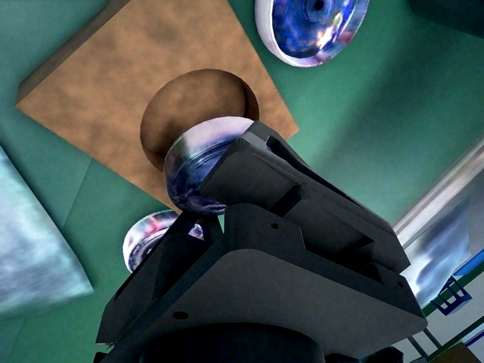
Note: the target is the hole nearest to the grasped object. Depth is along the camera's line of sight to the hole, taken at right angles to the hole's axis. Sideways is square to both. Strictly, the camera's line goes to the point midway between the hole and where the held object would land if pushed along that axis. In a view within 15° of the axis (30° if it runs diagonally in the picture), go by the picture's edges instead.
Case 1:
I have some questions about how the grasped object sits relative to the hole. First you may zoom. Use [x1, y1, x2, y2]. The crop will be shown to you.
[40, 0, 330, 290]
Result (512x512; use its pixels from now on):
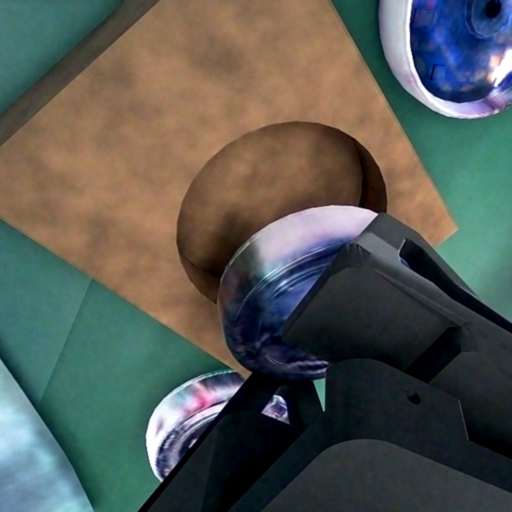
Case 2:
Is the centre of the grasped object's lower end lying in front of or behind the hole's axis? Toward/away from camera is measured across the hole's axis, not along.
behind
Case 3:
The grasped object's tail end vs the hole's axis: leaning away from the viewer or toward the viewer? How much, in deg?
6° away
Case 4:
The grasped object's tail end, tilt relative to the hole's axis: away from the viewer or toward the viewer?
away
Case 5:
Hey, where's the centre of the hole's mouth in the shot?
[289, 230]
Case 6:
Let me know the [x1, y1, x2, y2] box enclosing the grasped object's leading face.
[219, 204, 406, 344]
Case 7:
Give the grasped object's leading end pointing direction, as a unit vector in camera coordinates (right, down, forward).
[-0.32, -0.74, 0.59]
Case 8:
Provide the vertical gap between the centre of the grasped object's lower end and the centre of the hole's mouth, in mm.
8
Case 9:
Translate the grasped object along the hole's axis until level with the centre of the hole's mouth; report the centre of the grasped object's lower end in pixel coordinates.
[307, 268]
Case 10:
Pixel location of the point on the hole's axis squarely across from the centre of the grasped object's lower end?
[298, 244]
